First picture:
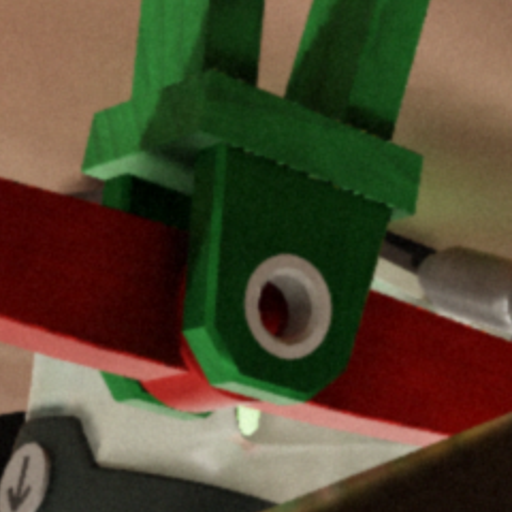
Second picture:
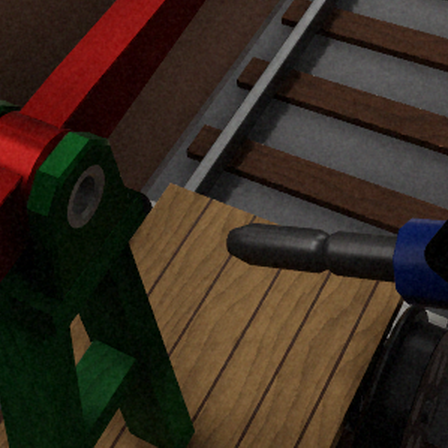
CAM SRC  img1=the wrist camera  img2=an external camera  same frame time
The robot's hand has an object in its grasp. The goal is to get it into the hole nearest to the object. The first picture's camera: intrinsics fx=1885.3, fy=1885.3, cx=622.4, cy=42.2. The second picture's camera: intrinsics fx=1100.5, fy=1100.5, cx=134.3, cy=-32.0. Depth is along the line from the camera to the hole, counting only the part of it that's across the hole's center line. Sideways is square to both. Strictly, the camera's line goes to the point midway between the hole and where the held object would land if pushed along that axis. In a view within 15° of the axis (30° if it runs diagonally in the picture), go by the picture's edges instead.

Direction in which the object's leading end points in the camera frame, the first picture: [-0.59, -0.04, 0.81]
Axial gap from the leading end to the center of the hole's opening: 29 mm
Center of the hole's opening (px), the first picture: (288, 306)
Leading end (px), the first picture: (435, 274)
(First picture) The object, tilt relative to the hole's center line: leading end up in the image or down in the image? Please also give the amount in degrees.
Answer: Up, 14.2°
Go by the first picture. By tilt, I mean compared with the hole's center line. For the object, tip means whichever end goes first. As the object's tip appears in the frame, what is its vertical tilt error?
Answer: Tip tilted up
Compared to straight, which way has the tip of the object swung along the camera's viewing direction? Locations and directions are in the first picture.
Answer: Away from the camera
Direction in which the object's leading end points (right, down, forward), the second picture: [-0.81, 0.05, 0.59]
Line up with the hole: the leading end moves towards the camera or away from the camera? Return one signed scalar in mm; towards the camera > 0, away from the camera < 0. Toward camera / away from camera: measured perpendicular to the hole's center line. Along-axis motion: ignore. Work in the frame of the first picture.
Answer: -2
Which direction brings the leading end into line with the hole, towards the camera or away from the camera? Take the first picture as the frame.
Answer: Away
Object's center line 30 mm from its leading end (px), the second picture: (399, 259)
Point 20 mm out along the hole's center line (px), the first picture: (396, 282)
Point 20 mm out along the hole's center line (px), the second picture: (180, 235)
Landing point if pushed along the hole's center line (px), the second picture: (90, 184)
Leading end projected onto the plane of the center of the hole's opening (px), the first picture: (272, 311)
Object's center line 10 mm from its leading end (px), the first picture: (486, 288)
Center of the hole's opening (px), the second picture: (85, 196)
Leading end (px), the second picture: (233, 241)
